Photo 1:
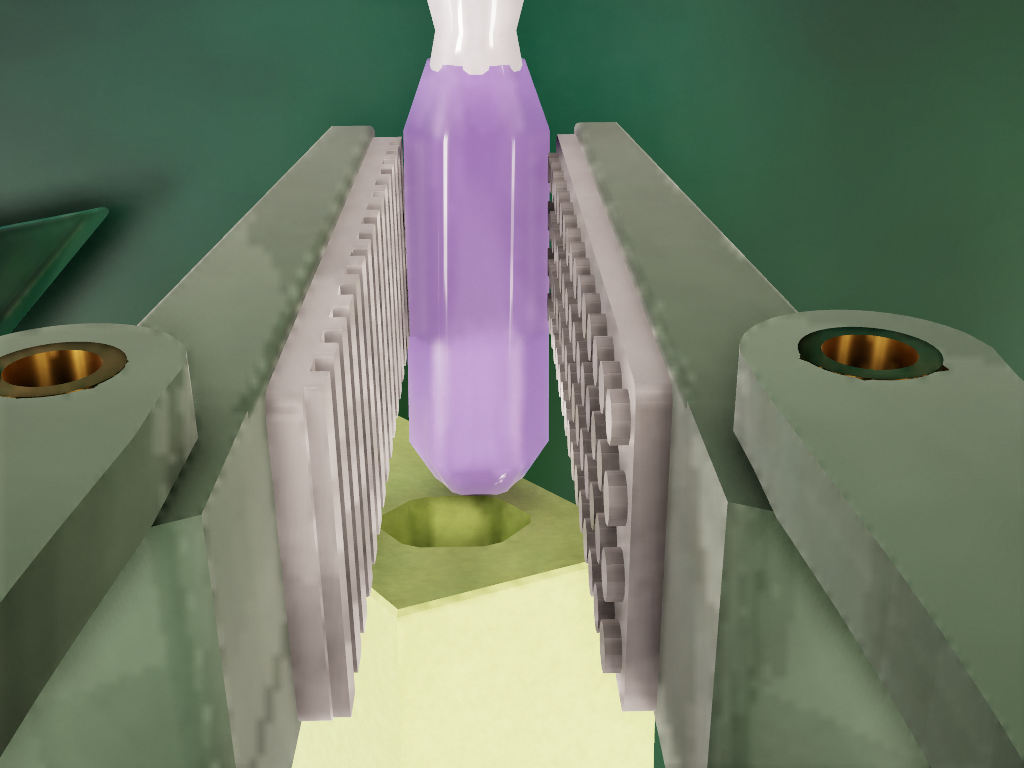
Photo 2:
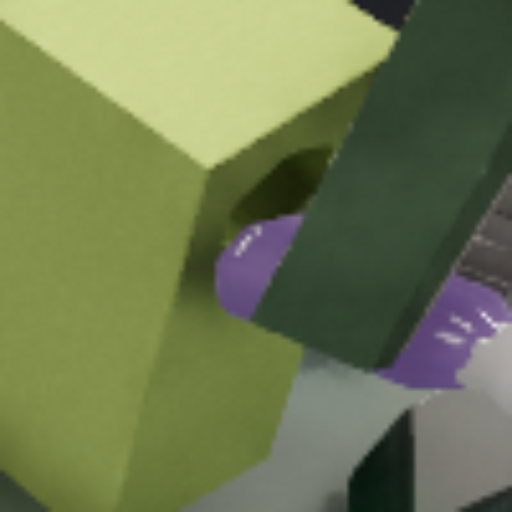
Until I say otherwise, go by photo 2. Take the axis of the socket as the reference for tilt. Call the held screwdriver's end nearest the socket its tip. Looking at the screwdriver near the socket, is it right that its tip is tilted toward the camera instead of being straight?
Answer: No
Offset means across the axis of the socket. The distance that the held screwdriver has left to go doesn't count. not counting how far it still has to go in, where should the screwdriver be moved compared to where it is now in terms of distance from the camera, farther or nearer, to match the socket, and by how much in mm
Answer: nearer, 0.7 mm
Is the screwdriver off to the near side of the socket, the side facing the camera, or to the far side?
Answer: far
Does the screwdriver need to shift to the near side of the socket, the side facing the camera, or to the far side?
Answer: near
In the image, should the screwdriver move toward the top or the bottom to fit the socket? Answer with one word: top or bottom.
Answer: top
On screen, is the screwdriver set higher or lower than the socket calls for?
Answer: lower
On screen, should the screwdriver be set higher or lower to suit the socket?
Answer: higher
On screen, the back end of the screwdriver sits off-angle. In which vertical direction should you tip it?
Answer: Down
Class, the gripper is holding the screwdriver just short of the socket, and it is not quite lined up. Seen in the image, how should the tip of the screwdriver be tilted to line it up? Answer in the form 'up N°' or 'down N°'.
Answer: up 9°
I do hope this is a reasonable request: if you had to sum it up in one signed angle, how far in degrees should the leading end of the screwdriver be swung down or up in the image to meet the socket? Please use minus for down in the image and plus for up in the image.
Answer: +9°
